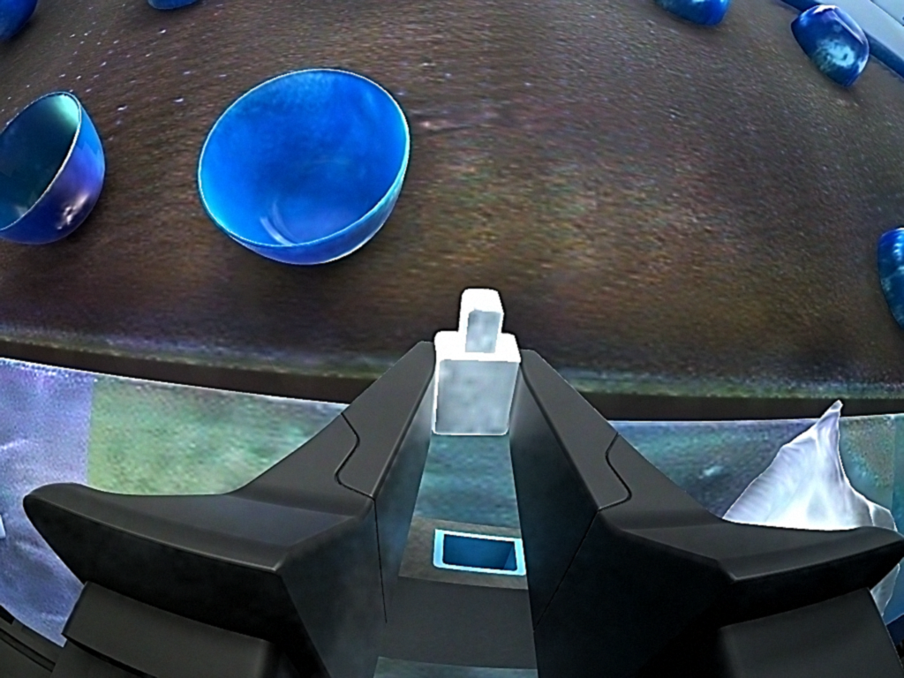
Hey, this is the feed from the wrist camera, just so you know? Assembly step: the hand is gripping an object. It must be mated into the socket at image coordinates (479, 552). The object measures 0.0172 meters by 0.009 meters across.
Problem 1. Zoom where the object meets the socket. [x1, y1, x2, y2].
[220, 190, 690, 660]
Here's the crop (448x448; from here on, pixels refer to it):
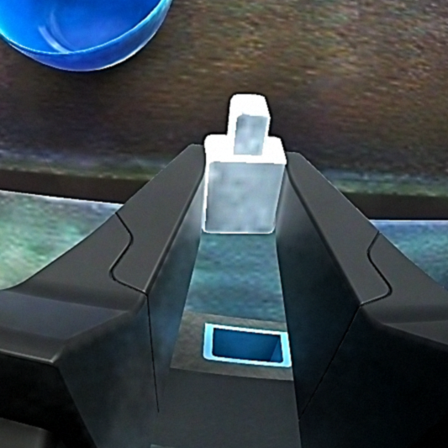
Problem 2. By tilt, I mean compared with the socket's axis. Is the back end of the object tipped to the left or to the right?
left
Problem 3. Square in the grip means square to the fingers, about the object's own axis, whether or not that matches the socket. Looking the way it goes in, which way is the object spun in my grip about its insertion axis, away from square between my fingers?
Counterclockwise
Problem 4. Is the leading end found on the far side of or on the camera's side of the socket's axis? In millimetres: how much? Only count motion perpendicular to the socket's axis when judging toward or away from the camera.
far side, 11 mm
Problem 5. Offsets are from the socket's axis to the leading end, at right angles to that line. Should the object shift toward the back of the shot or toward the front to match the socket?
Toward the front
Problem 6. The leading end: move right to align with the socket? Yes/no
yes
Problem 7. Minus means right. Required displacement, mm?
-11 mm
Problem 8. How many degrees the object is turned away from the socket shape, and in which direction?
5° counterclockwise
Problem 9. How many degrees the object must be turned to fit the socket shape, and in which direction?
5° clockwise
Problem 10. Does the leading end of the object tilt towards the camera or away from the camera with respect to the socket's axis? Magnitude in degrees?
away, 11°
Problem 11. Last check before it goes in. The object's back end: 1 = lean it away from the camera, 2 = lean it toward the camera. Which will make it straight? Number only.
1
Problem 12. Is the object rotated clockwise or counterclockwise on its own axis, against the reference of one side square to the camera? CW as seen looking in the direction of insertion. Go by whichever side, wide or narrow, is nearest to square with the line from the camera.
counterclockwise
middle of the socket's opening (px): (247, 345)
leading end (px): (236, 221)
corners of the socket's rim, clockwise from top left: (213, 327), (280, 334), (283, 363), (211, 356)
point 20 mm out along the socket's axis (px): (265, 290)
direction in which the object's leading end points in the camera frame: [-0.07, 0.84, 0.54]
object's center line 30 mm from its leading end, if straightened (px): (262, 104)
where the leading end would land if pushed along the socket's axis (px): (217, 307)
